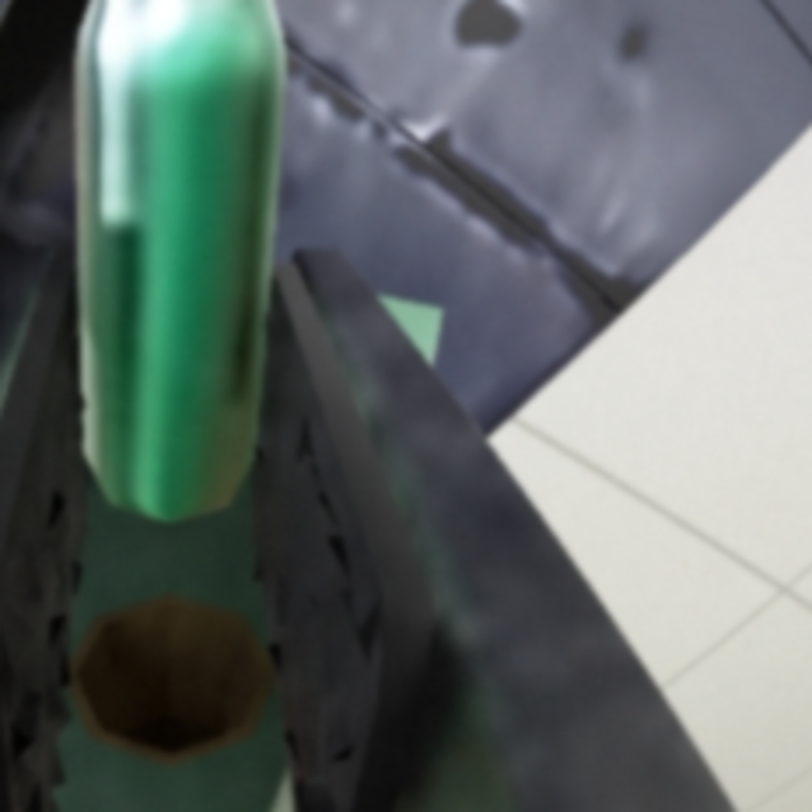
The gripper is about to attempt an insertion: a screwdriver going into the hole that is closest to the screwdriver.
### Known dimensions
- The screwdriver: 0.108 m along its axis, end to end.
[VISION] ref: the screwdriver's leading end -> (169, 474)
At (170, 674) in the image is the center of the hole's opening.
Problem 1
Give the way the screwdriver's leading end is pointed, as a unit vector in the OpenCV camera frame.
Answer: [-0.02, 0.77, 0.64]

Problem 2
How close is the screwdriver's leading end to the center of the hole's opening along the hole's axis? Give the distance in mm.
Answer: 25 mm

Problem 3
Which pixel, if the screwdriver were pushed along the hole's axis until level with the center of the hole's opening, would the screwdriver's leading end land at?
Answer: (170, 659)

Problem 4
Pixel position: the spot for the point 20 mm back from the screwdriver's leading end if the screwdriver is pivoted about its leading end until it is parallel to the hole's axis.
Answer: (167, 264)

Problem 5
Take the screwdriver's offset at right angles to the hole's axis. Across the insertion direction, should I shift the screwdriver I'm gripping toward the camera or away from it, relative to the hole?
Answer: I should shift it toward the camera.

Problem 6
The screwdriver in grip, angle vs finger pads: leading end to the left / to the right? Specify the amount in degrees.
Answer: 0 deg

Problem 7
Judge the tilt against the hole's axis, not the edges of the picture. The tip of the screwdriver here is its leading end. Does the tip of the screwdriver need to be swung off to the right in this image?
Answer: Yes.

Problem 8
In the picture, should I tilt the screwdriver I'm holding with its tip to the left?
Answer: No

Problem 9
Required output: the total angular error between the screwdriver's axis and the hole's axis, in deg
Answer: 2
